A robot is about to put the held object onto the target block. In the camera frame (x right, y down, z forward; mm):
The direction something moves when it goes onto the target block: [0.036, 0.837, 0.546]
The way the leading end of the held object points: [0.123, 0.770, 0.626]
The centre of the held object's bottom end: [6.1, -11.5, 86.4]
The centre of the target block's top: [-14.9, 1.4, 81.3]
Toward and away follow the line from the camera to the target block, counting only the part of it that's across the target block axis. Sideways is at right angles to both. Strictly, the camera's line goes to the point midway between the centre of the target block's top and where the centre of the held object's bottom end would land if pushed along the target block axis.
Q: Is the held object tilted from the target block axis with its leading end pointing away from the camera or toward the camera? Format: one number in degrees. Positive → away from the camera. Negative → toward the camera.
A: 6
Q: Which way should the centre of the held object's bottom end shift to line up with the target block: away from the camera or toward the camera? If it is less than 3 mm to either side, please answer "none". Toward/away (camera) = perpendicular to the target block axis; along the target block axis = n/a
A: Toward
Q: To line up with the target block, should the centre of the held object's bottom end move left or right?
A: Left
